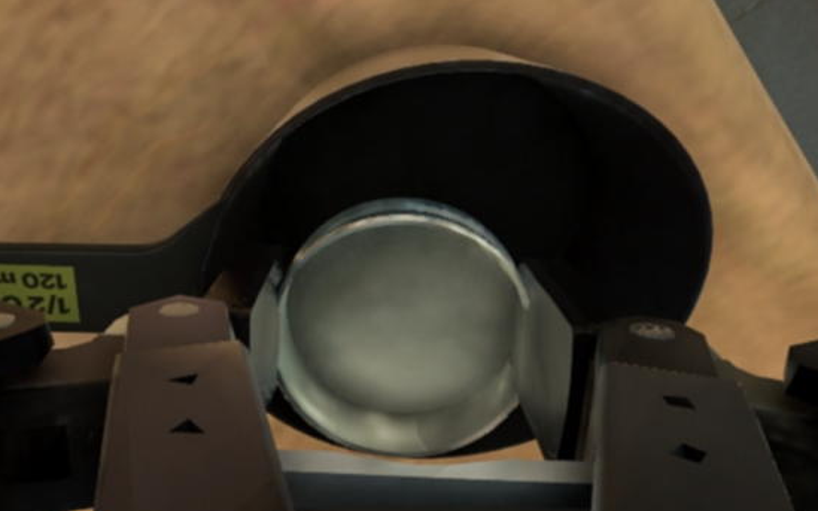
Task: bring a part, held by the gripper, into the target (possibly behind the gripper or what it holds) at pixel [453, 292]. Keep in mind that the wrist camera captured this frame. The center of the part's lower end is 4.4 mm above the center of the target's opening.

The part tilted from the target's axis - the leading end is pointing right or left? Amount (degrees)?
6° right
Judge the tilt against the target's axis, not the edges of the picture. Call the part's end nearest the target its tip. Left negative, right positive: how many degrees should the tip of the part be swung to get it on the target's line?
-6°
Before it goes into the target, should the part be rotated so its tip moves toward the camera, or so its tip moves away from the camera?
It should be rotated so its tip moves toward the camera.
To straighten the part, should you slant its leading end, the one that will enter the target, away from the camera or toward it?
toward
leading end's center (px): (402, 311)
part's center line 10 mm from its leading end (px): (402, 338)
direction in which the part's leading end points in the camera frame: [0.06, -0.46, 0.89]
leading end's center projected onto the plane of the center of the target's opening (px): (399, 298)
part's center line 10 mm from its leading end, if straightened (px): (410, 345)
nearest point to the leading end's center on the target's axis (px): (458, 305)
